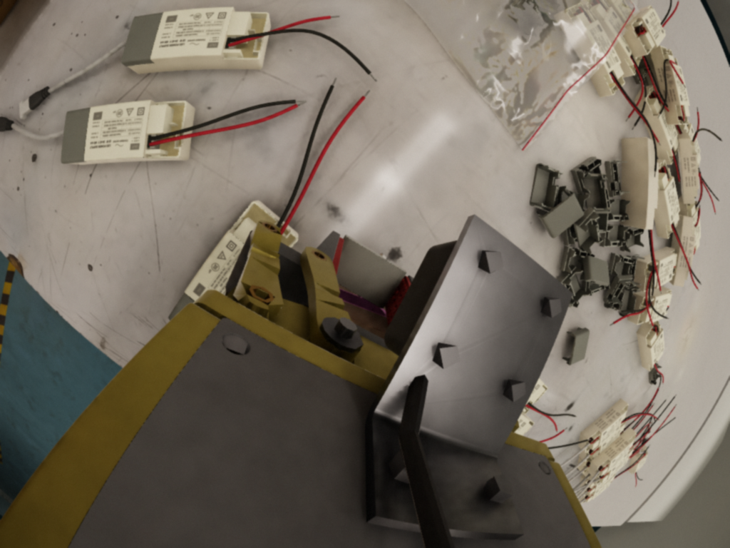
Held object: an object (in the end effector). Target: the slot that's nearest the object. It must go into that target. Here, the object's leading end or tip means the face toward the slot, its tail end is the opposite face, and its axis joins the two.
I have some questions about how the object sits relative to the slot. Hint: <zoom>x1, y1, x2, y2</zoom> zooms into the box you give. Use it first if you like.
<zoom>300, 200, 440, 340</zoom>
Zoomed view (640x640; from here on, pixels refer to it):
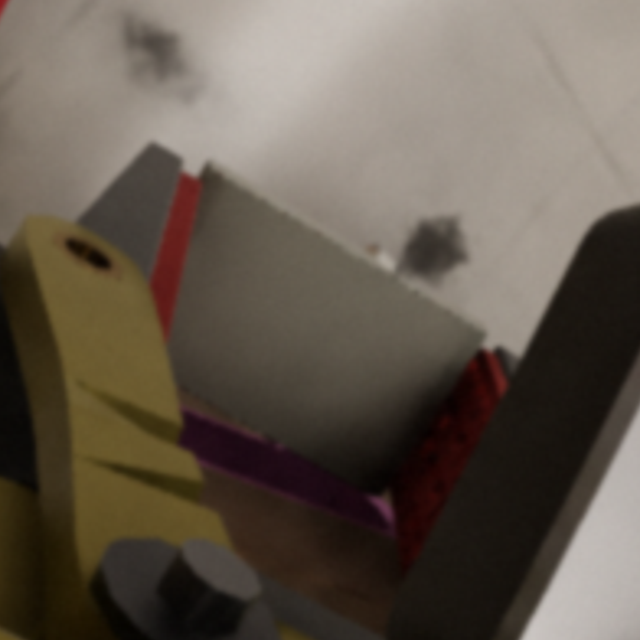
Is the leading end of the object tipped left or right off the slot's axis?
left
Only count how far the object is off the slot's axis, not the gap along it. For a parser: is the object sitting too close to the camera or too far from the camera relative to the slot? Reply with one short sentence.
It is too close to the camera.
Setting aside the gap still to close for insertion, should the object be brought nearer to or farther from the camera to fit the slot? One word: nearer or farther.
farther
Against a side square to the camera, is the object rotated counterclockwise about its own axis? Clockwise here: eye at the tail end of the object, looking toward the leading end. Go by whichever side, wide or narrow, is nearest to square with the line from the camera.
yes
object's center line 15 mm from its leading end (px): x=307, y=306
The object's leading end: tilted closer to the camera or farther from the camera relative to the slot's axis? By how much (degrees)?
3° farther
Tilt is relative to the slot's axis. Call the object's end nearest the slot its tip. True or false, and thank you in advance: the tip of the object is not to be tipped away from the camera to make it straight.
True
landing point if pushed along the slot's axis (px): x=223, y=452
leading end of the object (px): x=245, y=405
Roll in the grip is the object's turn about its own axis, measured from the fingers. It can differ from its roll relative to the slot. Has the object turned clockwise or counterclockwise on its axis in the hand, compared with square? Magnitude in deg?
3° clockwise
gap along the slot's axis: 6.7 mm
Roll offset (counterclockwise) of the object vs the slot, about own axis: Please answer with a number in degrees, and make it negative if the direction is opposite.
-10
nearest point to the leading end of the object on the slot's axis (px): x=249, y=402
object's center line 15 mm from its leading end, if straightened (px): x=296, y=298
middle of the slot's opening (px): x=228, y=448
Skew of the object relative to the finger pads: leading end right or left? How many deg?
0°
